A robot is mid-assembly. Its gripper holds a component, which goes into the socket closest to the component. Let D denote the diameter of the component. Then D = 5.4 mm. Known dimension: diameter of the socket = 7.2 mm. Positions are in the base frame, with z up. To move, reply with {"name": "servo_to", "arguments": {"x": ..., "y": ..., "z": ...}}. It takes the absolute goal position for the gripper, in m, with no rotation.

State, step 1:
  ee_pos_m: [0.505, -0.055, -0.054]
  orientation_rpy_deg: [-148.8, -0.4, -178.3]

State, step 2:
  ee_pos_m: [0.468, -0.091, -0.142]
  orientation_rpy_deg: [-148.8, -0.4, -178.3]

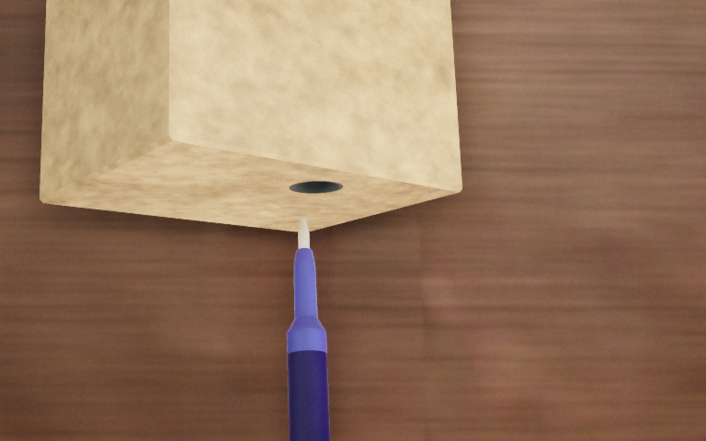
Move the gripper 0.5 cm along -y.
{"name": "servo_to", "arguments": {"x": 0.468, "y": -0.096, "z": -0.142}}
